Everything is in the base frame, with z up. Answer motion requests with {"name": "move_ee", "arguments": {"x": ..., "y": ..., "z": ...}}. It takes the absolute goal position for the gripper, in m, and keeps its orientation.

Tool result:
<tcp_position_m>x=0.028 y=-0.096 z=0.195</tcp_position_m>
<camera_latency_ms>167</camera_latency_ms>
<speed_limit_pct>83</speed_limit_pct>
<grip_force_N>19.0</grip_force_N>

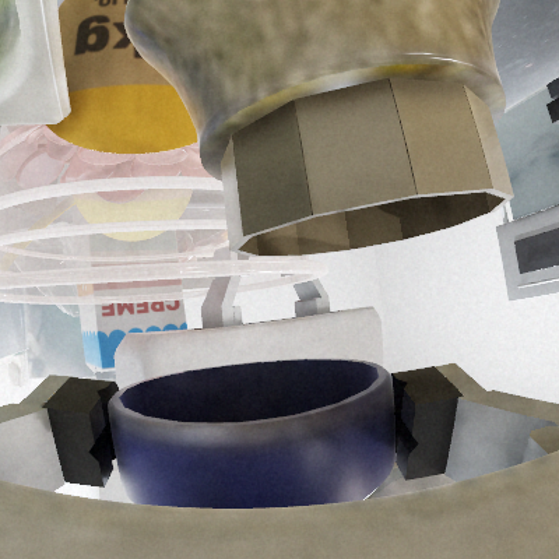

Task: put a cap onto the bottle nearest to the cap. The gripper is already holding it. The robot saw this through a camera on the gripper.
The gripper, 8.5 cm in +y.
{"name": "move_ee", "arguments": {"x": 0.028, "y": -0.011, "z": 0.195}}

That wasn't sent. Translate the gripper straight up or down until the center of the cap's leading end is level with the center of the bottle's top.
{"name": "move_ee", "arguments": {"x": 0.028, "y": -0.096, "z": 0.169}}
